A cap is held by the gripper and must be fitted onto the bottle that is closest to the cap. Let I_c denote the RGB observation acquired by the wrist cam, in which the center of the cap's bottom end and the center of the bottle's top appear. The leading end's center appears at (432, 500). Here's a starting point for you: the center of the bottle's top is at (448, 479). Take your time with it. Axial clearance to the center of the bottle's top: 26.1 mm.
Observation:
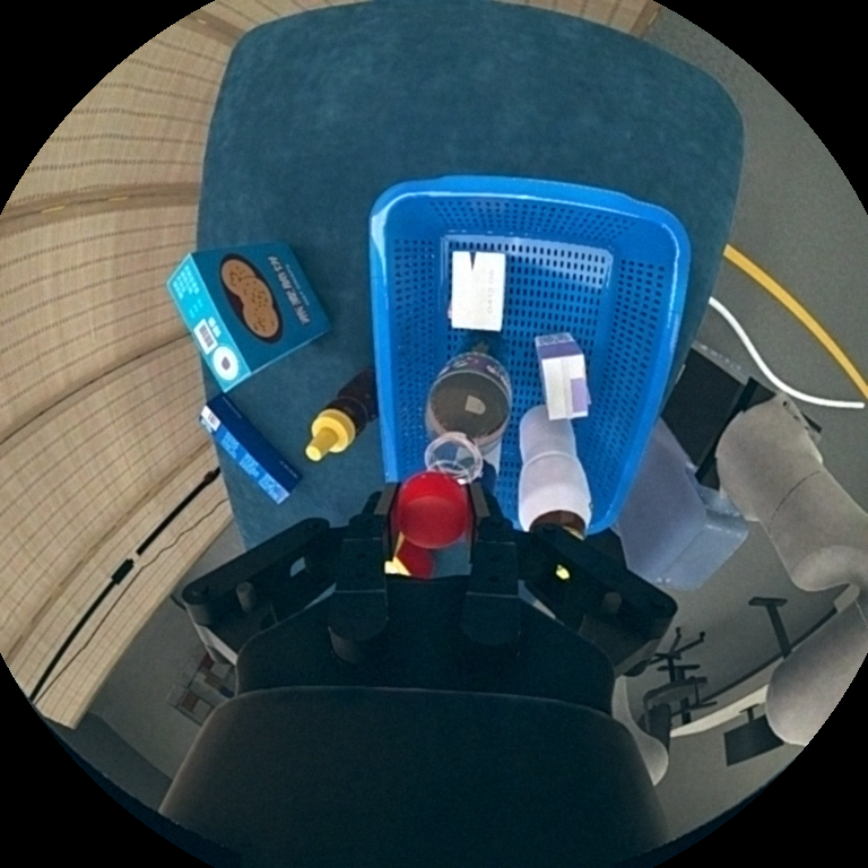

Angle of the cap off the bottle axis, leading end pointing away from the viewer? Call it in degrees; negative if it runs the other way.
+12

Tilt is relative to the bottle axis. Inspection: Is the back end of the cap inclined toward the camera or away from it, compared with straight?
The back end is inclined 12° toward the camera.

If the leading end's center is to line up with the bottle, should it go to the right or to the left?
Right

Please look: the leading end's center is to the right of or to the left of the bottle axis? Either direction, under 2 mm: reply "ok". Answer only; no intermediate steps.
Left

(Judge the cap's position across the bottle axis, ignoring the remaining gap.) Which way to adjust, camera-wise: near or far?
Far.

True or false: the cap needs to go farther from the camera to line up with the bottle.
True

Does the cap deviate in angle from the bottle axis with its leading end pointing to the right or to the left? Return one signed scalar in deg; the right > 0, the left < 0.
-9

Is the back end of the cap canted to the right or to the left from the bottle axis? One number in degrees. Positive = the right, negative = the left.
+9

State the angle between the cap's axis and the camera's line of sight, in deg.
33°

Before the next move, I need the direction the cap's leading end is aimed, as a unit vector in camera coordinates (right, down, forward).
[0.01, -0.37, 0.93]

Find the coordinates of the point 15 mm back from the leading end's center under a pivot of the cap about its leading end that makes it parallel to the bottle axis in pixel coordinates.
(425, 524)

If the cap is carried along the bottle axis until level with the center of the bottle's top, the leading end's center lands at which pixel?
(443, 467)
